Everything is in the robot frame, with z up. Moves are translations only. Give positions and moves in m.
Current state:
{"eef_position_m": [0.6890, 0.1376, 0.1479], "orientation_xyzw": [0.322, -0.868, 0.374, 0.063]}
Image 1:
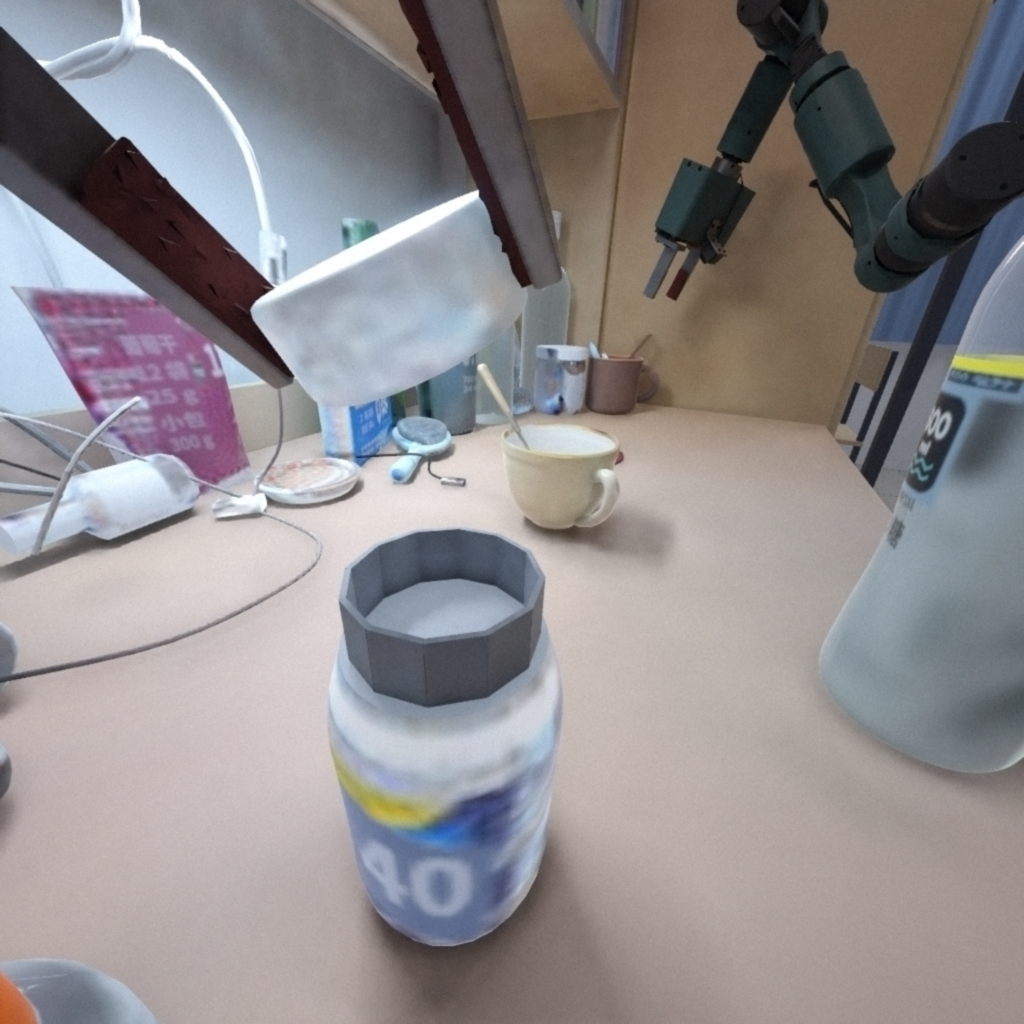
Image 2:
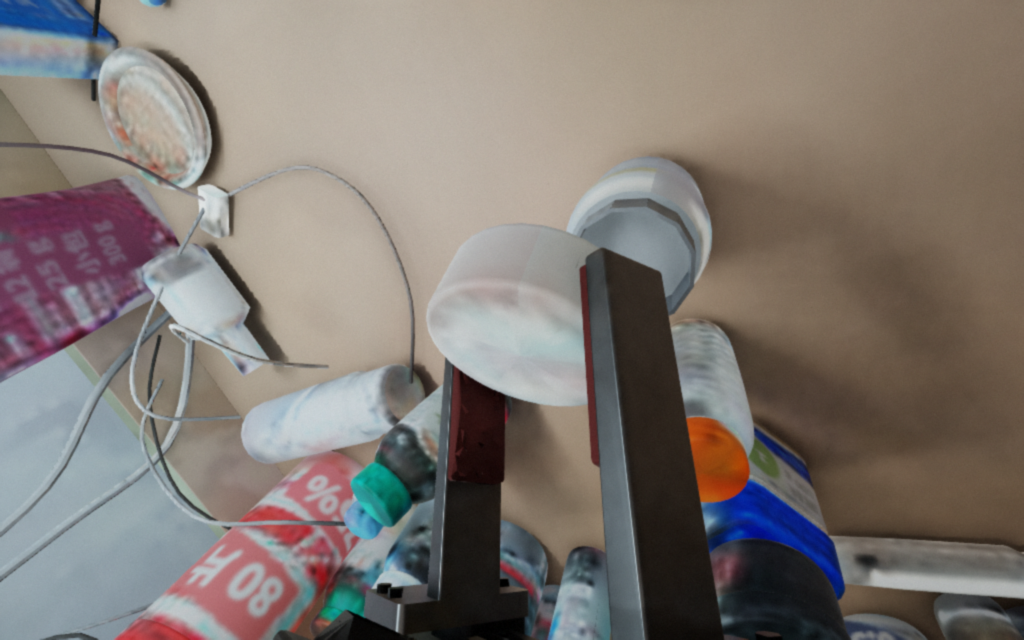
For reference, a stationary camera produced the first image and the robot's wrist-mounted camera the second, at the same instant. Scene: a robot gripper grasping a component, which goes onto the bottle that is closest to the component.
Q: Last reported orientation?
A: [0.322, -0.868, 0.374, 0.063]
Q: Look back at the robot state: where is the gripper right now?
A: [0.6890, 0.1376, 0.1479]
